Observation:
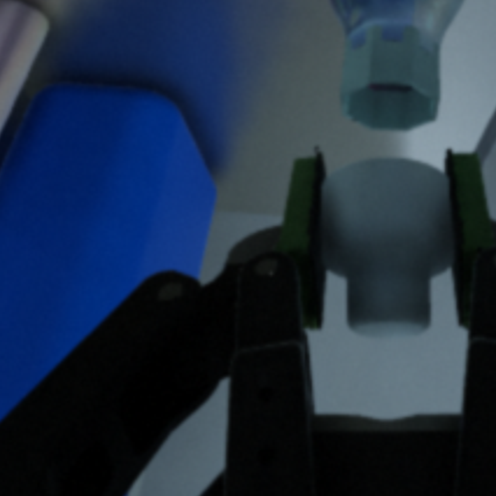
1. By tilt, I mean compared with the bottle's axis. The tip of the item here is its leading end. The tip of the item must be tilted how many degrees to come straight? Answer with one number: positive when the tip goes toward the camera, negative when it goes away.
+3°
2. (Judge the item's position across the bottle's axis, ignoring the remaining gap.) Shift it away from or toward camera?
Toward
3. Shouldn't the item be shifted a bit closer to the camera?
Yes
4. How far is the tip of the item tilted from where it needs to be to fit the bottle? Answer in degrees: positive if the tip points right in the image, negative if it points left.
-3°
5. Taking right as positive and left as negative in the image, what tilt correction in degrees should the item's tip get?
3°
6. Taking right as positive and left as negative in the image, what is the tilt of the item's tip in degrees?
-3°
